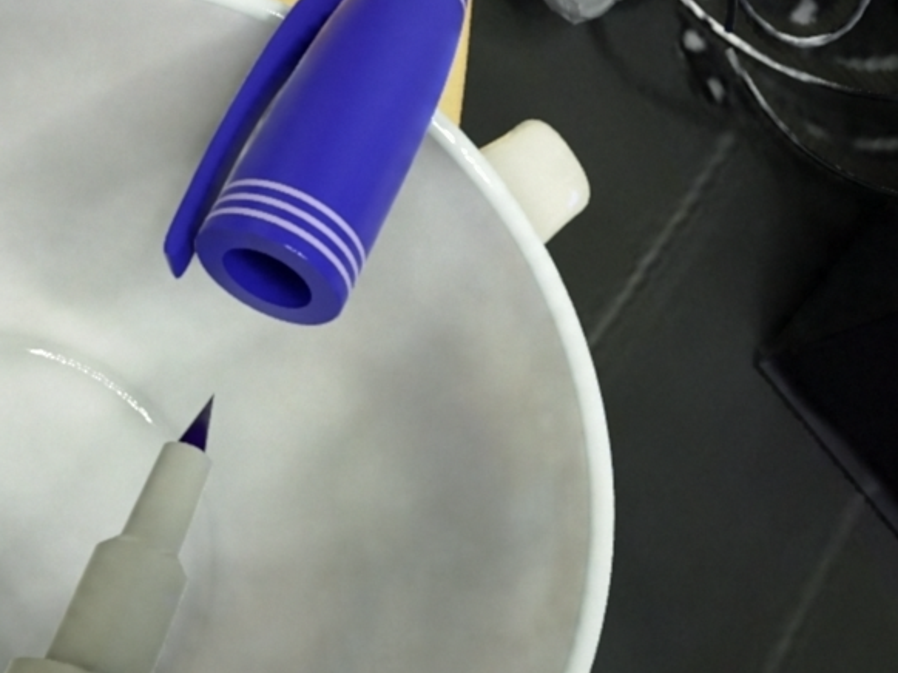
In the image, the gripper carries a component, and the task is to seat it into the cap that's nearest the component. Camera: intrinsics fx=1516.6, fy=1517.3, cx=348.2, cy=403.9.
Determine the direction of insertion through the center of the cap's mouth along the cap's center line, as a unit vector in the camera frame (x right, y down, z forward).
[0.40, -0.83, 0.40]
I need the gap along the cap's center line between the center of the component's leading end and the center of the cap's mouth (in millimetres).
16
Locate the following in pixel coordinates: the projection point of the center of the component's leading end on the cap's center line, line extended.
(205, 394)
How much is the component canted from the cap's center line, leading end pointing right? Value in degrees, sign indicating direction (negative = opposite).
-4.4
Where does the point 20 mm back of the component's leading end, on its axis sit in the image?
(145, 557)
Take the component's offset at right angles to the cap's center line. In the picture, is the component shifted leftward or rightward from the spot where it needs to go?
It's shifted rightward.
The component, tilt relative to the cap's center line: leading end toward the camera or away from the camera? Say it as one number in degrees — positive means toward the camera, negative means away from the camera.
-5.1
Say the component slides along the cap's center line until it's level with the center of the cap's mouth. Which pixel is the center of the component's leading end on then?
(275, 276)
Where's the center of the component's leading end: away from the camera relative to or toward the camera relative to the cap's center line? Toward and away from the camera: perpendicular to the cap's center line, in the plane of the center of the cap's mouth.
toward
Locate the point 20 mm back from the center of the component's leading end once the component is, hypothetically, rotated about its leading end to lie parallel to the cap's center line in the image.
(128, 555)
